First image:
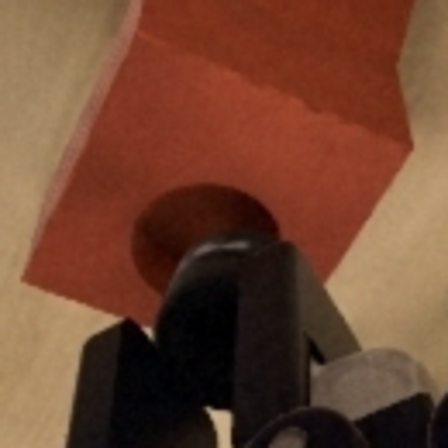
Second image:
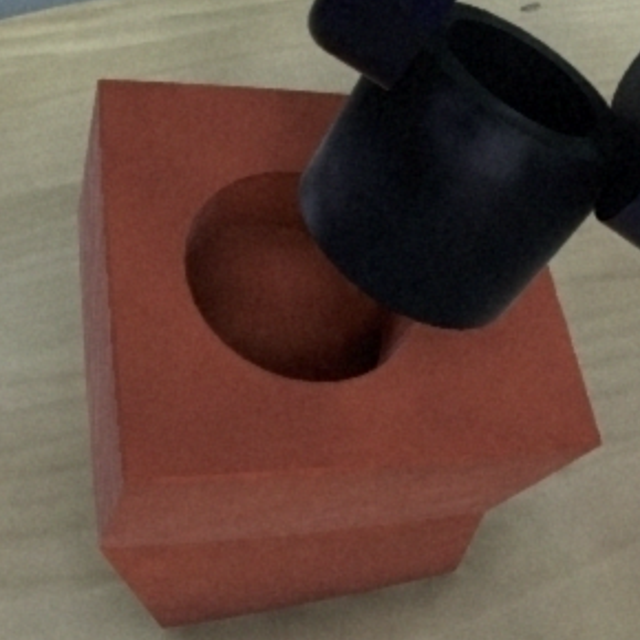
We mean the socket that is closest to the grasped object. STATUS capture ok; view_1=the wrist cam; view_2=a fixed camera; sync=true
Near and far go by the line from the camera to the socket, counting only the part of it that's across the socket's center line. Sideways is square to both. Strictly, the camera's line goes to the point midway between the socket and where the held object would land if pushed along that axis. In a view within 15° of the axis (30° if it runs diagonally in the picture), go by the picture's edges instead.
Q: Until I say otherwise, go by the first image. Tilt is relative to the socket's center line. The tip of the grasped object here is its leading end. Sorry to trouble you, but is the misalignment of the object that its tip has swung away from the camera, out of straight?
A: Yes
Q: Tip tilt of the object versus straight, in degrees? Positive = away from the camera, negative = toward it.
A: +14°
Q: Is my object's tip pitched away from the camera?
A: Yes.
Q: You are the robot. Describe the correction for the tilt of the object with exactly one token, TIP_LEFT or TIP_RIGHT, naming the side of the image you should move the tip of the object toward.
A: TIP_LEFT
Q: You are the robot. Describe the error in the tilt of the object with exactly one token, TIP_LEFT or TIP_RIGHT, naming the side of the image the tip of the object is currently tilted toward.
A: TIP_RIGHT
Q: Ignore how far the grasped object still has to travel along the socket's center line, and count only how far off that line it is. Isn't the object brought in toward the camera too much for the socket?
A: Yes
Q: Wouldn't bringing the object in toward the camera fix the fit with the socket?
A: No
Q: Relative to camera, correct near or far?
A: Far
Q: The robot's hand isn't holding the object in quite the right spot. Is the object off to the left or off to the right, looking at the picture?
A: It's off to the right.
